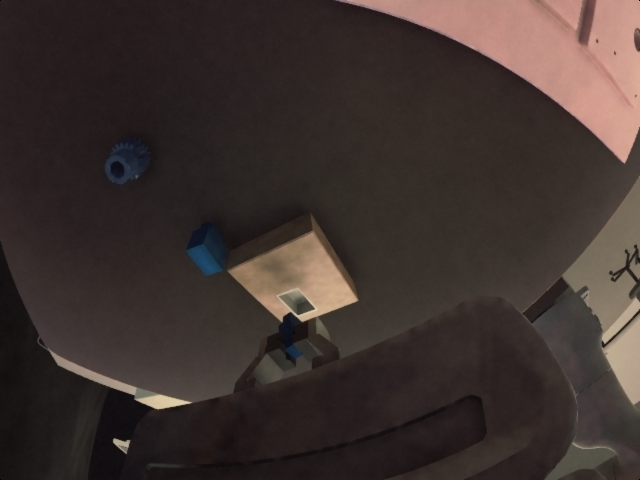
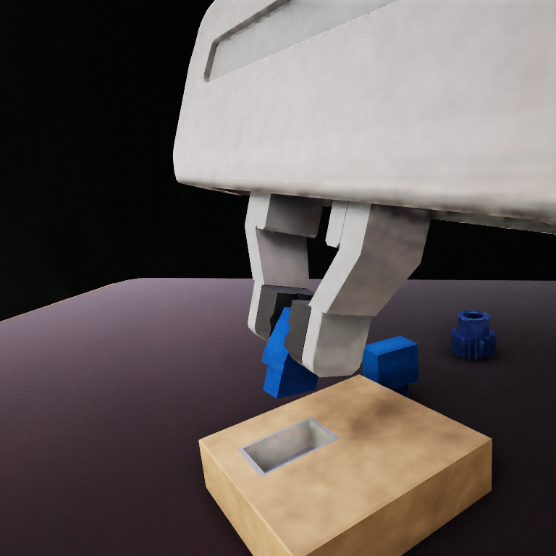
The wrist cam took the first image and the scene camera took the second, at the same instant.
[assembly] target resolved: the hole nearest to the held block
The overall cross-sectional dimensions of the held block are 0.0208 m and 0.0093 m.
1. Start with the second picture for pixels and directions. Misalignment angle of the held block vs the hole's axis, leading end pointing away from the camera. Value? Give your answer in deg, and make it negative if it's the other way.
-4
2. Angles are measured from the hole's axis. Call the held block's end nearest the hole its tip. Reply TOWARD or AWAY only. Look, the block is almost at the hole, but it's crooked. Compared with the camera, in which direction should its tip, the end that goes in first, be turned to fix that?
AWAY
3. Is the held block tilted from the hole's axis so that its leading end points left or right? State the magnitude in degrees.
left, 17°
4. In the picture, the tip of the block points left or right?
left
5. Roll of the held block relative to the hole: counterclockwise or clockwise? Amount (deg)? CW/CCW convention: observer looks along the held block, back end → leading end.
counterclockwise, 12°
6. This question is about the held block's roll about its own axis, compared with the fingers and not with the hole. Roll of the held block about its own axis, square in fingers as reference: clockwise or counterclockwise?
counterclockwise
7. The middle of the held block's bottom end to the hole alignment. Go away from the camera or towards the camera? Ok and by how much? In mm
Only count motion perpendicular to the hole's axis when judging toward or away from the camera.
towards, 1.9 mm
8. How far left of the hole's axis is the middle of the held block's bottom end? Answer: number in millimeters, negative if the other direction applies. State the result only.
-2.1
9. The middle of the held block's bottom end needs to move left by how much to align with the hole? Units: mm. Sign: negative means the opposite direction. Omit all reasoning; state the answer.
2.1
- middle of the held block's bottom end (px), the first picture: (296, 322)
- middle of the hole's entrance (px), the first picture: (297, 303)
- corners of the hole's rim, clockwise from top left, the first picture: (278, 296), (297, 288), (315, 309), (297, 315)
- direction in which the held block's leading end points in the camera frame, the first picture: [-0.05, -0.38, 0.93]
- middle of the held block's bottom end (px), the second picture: (290, 389)
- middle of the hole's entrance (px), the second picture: (288, 443)
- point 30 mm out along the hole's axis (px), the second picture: (279, 355)
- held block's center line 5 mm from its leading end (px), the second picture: (293, 374)
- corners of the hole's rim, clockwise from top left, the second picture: (242, 449), (309, 419), (335, 438), (264, 473)
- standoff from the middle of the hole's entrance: 17.4 mm
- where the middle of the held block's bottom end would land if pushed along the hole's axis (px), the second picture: (295, 439)
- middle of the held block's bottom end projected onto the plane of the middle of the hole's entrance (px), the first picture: (294, 301)
